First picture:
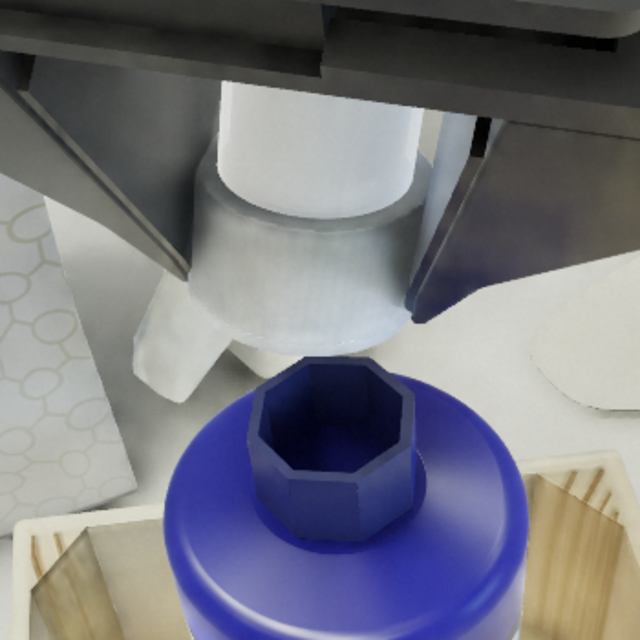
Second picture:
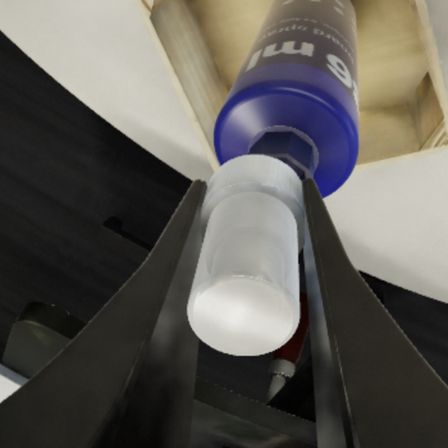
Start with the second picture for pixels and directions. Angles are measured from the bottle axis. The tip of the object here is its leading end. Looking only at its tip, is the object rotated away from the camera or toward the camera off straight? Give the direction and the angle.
Away from the camera, 13°

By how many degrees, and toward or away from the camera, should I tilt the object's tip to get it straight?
13 degrees, toward the camera.

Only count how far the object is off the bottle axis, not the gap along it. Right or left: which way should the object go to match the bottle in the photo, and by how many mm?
Right, 4.8 mm

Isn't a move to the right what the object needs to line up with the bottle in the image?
Yes

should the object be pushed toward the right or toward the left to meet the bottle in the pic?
toward the right

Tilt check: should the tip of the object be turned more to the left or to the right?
right

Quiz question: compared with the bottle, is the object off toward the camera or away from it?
Toward it
